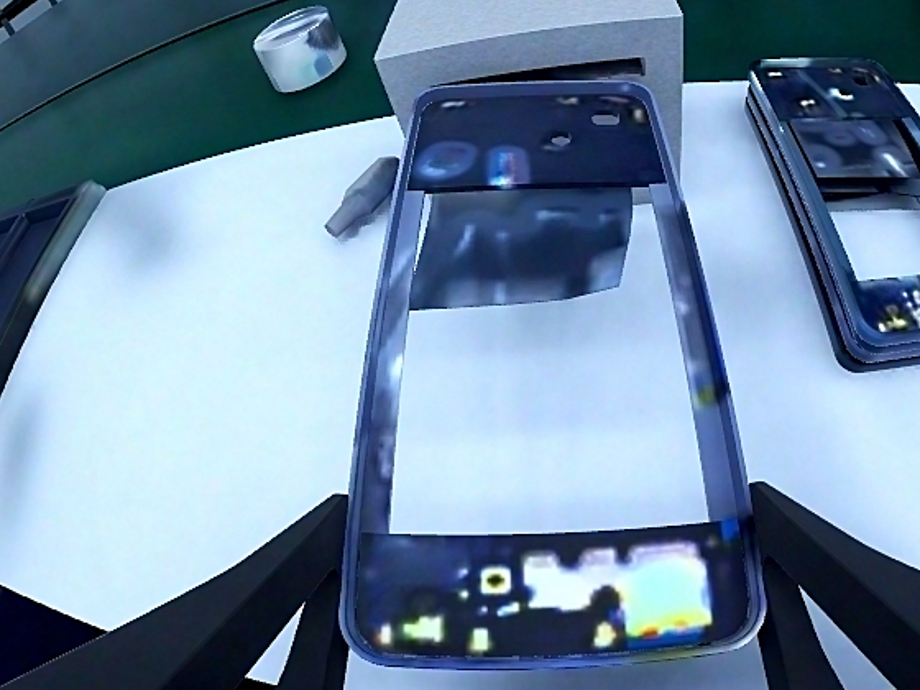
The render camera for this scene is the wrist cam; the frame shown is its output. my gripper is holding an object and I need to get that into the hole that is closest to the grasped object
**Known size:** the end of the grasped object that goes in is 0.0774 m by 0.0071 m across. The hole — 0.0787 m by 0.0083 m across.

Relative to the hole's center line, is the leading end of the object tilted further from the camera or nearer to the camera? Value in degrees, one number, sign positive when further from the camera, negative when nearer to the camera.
0
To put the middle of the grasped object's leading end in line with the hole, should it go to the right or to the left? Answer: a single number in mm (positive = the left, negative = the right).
-1.5
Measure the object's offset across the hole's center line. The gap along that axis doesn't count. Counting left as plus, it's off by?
1.5 mm
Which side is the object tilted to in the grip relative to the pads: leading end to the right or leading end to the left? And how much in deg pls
left, 1°
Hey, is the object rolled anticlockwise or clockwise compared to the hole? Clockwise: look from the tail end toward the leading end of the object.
clockwise
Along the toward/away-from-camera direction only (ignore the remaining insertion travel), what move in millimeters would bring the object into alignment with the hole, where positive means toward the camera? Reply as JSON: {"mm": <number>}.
{"mm": -6.7}
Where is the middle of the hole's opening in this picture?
[537, 78]
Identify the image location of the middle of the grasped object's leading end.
[533, 89]
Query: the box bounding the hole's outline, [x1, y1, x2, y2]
[429, 56, 646, 104]
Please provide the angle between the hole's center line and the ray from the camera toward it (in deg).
32°
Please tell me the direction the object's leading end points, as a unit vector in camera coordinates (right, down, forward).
[-0.04, -0.83, 0.56]
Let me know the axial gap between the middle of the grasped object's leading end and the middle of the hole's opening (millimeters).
17.5 mm
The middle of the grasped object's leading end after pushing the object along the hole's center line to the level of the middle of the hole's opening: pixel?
[532, 63]
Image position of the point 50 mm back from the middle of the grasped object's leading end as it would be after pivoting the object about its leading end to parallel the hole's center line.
[535, 190]
